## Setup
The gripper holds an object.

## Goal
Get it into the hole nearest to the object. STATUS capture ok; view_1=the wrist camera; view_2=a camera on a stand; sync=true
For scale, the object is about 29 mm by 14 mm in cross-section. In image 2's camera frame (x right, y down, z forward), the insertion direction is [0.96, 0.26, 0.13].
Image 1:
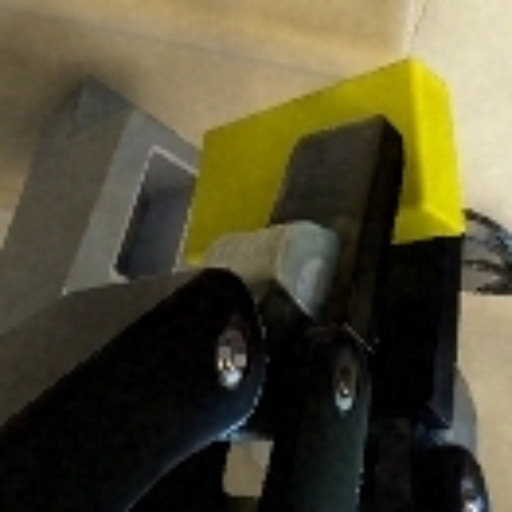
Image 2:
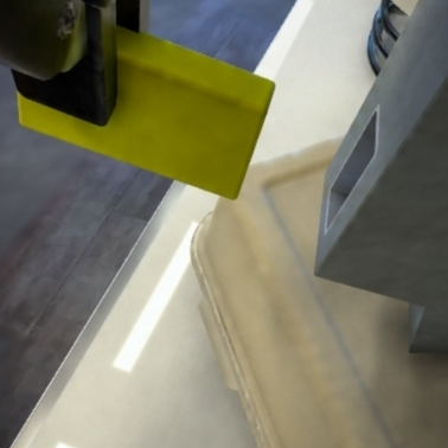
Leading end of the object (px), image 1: x=214, y=201
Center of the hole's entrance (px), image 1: x=159, y=219
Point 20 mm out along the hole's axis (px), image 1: x=209, y=202
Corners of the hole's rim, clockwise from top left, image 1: x=153, y=149, x=198, y=177, x=166, y=297, x=112, y=270
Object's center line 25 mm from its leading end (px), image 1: x=297, y=178
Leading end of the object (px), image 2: x=255, y=145
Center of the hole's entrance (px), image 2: x=349, y=173
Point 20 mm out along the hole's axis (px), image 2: x=278, y=151
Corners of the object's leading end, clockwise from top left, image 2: x=277, y=80, x=267, y=111, x=235, y=203, x=246, y=171
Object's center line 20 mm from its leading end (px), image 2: x=179, y=117
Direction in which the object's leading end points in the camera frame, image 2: [0.94, 0.32, 0.10]
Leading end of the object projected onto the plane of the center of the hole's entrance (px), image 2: x=353, y=175
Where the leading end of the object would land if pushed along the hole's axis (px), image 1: x=146, y=225
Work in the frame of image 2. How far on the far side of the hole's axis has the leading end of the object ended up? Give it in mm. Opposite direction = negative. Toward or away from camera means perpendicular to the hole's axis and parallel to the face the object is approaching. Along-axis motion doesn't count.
-4.2
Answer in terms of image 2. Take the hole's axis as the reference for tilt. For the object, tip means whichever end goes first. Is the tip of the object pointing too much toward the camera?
Yes
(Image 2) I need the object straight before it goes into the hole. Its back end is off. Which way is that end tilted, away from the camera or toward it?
Away from the camera.
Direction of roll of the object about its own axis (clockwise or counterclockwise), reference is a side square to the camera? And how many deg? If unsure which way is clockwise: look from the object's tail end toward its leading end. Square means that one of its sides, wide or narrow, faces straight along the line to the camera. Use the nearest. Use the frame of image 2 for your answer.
36° clockwise
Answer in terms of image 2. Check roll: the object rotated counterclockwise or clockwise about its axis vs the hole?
Counterclockwise
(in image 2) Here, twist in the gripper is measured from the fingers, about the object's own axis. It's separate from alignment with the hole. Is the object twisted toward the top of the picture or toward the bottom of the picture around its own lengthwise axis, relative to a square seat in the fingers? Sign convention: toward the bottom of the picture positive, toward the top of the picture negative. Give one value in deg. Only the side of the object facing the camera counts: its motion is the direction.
-17
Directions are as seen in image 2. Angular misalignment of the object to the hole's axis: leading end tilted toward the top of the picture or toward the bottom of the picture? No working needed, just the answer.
Down
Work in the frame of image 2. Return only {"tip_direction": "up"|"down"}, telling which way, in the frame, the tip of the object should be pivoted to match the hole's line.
{"tip_direction": "up"}
